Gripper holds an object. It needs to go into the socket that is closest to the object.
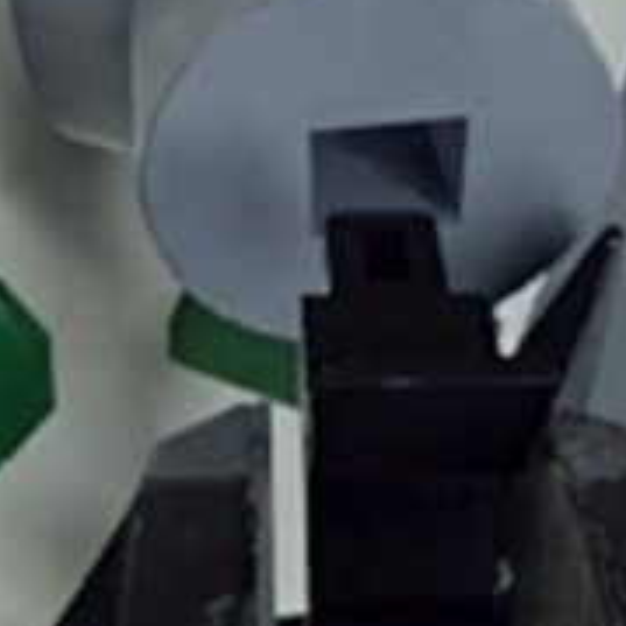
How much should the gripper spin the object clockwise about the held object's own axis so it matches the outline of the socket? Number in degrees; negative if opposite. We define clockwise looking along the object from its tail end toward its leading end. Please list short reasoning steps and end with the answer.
Across its leading end, its midline runs from [326, 237] to [425, 236]
Matched to the socket, that would run from [326, 239] to [425, 235]
So it's rolled about 2° clockwise
So: -2

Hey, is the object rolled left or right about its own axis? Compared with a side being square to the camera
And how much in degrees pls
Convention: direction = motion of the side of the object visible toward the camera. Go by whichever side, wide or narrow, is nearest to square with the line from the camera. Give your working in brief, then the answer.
Across its leading end, its midline runs from [326, 237] to [425, 236]
Square to the camera, that would run from [326, 243] to [425, 231]
So it's rolled about 8° right
So: Right, 8°

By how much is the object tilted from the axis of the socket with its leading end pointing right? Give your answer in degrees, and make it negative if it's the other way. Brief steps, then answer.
Leading end at [376, 237]
30 mm back along its center line: [401, 442]
If it were straight, that would be at [432, 452]
The difference has a component of 26.8 px left
At about 10.79 px/mm, that's 26.8 / 10.79 = 2.5 mm
Its tail end leans asin(2.5 / 30) = 5° that way, so its leading end points right
So: 5

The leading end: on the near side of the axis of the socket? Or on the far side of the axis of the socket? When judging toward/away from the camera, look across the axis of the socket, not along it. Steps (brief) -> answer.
Leading end at [376, 237], socket at [388, 178]
Gap along the axis ≈ 15.0 mm
Pushed straight in, it lands at [353, 153]
Its miss has a component of 33.7 px to the near side
Scale that way ≈ 6.33 px/mm
Offset = 33.7 / 6.33 = 5.3 mm
So: Near side

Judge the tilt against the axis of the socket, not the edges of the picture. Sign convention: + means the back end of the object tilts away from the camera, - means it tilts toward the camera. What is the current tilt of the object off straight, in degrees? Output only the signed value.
-5

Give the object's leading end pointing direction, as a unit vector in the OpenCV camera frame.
[-0.01, -0.74, 0.67]
